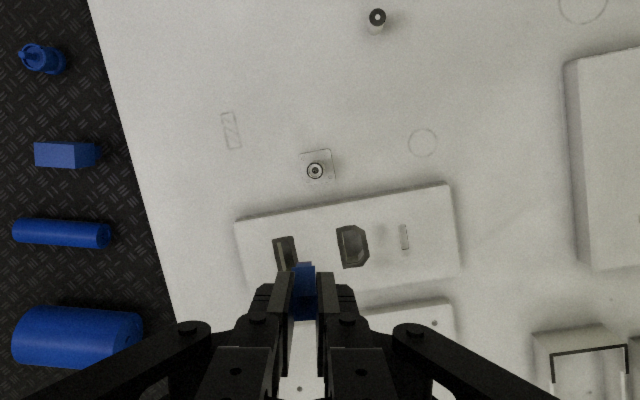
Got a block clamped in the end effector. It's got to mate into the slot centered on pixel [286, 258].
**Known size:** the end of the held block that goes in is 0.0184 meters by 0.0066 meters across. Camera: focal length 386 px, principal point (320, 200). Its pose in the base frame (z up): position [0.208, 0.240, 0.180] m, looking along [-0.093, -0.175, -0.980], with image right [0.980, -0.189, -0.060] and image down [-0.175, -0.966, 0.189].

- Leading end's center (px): (305, 281)
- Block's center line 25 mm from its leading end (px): (304, 307)
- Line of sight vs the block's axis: 22°
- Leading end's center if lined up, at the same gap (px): (272, 290)
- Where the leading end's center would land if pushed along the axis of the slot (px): (313, 251)
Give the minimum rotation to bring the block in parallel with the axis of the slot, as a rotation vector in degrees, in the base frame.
[0, -5, 0]
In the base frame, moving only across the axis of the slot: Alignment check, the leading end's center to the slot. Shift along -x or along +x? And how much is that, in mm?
-x, 15.2 mm
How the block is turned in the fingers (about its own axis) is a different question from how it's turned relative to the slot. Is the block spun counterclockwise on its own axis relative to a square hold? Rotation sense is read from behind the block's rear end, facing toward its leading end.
Yes
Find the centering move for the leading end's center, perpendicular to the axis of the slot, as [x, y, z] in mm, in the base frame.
[-15.2, -1.5, 0.0]
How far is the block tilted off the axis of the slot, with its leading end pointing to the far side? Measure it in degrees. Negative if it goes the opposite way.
2
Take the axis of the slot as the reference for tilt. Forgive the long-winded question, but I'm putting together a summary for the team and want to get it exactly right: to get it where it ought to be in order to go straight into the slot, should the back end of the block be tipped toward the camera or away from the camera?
Away
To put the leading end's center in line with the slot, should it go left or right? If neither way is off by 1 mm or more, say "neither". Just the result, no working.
Left
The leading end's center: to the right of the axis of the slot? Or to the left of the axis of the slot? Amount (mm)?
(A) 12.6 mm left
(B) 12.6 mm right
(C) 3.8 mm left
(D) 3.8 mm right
B
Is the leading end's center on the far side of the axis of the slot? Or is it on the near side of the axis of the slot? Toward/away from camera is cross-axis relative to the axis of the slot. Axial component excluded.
Near side
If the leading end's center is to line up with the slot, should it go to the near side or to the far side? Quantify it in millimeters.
Far side, 8.8 mm
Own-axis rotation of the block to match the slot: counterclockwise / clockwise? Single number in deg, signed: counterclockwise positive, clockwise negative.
6
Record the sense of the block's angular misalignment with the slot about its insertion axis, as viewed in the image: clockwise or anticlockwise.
clockwise
